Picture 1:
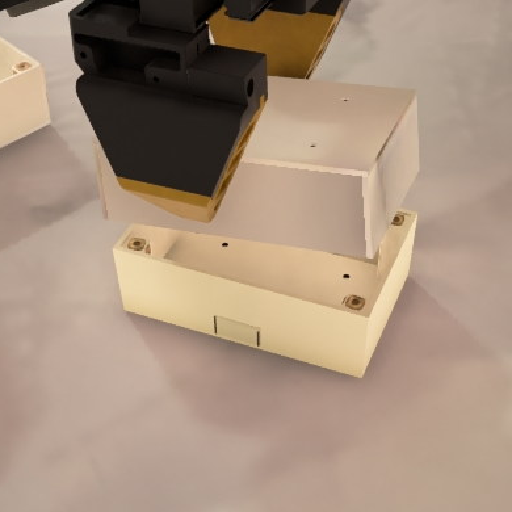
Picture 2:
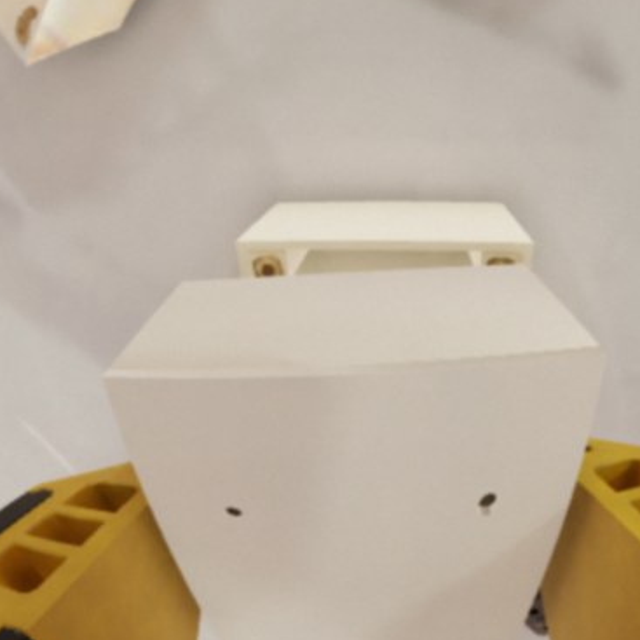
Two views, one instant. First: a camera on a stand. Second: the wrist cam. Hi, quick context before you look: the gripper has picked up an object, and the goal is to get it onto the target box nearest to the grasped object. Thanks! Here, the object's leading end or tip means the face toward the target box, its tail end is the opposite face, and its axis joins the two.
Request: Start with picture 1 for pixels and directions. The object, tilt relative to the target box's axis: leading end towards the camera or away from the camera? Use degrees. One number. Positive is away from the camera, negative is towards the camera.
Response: -8

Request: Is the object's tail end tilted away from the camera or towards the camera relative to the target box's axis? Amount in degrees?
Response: Away, 8°

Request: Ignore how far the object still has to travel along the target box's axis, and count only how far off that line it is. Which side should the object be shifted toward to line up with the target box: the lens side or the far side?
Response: the far side

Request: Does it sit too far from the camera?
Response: No.

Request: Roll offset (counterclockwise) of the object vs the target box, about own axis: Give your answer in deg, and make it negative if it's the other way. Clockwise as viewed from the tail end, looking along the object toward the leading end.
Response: 1

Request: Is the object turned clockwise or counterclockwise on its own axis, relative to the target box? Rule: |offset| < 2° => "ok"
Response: ok

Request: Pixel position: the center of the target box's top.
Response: (267, 230)

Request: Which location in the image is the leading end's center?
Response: (264, 193)

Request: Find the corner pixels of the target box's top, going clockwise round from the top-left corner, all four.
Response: (182, 155), (418, 212), (368, 318), (111, 248)

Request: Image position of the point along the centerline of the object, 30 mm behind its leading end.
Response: (258, 126)

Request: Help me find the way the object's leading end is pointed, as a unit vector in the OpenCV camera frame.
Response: [0.07, 0.83, 0.56]

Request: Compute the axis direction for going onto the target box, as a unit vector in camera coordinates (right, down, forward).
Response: [0.00, 0.74, 0.67]

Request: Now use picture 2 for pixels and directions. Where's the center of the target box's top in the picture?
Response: (383, 427)

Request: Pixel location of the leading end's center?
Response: (364, 487)

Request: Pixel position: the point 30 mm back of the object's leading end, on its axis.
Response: (366, 588)

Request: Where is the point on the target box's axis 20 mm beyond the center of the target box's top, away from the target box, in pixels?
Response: (378, 482)

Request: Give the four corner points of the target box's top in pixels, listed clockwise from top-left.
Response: (234, 240), (535, 242), (477, 536), (290, 527)

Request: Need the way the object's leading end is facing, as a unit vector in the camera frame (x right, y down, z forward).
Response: [0.01, -0.34, 0.94]

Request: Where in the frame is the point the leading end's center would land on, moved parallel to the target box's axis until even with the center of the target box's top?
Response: (371, 427)

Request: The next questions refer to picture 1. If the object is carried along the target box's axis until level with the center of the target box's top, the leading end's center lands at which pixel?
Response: (265, 235)

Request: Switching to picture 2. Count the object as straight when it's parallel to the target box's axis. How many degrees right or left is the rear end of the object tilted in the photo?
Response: 6° right.

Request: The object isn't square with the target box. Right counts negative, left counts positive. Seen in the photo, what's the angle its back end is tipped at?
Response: -6°
